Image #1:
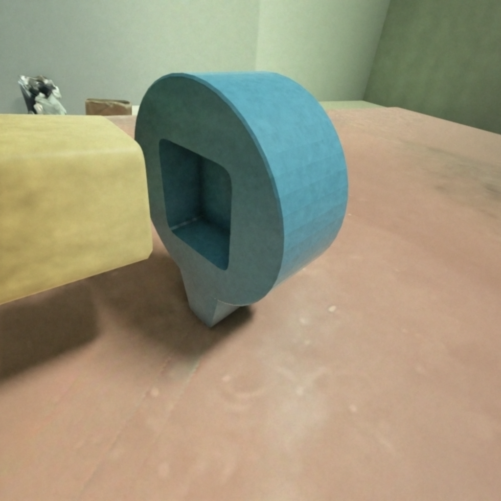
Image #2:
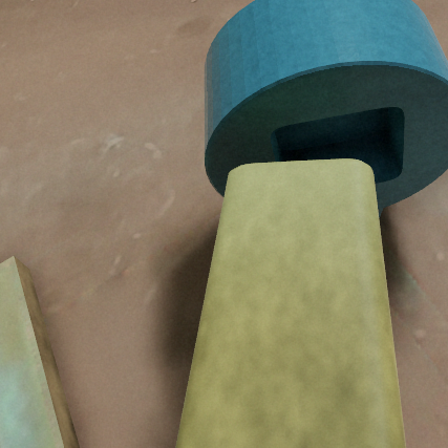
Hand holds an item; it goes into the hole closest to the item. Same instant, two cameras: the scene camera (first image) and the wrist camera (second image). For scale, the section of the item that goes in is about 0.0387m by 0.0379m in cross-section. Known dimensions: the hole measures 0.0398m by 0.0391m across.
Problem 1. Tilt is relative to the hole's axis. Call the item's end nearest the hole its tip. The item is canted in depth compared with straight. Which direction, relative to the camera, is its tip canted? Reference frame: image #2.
Away from the camera
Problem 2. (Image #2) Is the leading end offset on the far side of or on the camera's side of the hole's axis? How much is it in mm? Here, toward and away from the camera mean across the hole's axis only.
8 mm to the camera's side
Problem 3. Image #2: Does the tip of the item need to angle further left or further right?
Further left
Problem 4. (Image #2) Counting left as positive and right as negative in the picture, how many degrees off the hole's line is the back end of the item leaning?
9°
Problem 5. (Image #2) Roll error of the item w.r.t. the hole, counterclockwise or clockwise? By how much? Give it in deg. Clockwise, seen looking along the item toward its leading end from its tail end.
1° counterclockwise
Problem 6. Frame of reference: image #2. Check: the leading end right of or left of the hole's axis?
left
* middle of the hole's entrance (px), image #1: [193, 206]
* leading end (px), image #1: [131, 186]
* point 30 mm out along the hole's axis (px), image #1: [110, 236]
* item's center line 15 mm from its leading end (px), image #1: [80, 193]
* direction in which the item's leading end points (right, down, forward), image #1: [0.80, -0.26, 0.54]
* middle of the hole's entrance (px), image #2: [340, 155]
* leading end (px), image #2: [306, 197]
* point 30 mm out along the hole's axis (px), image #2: [362, 253]
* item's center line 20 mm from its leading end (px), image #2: [304, 271]
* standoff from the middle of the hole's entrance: 16 mm
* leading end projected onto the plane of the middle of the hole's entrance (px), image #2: [298, 149]
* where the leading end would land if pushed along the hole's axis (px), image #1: [172, 175]
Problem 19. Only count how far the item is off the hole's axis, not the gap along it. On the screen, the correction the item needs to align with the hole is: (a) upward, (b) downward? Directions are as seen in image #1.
(b) downward
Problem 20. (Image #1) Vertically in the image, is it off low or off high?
High
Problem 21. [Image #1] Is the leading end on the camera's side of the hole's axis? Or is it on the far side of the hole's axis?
far side
